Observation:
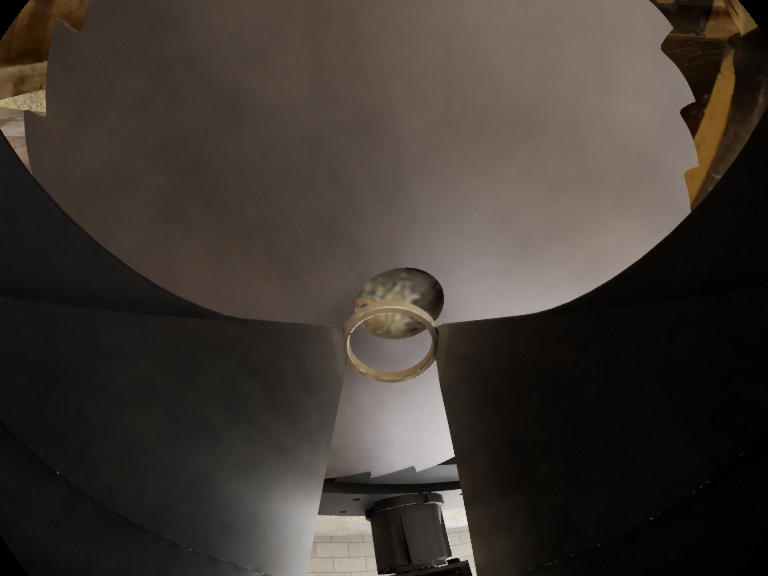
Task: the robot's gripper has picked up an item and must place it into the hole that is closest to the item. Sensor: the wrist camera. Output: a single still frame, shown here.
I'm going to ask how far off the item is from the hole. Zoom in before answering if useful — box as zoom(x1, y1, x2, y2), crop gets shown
zoom(230, 210, 470, 450)
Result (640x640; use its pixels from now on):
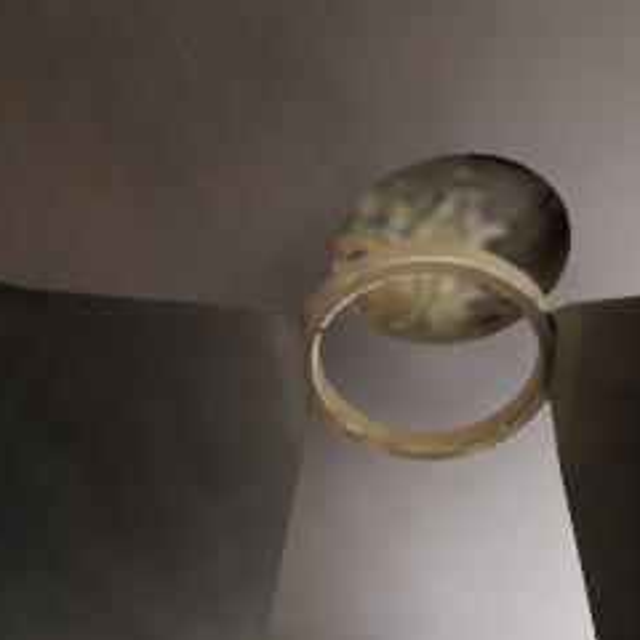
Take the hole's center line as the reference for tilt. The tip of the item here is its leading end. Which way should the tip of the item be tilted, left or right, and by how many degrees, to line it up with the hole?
Left, 7 degrees
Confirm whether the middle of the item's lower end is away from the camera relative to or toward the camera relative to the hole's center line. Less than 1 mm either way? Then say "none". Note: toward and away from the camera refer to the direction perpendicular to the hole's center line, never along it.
Away
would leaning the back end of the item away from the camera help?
yes
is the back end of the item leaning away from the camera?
no
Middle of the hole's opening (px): (454, 257)
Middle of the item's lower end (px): (428, 351)
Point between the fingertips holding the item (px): (422, 342)
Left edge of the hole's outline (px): (336, 287)
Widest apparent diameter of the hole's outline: 242 px
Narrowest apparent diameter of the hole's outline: 186 px
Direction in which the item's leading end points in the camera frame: [0.01, -0.49, 0.87]
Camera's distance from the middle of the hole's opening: 10.6 cm
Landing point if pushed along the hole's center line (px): (413, 281)
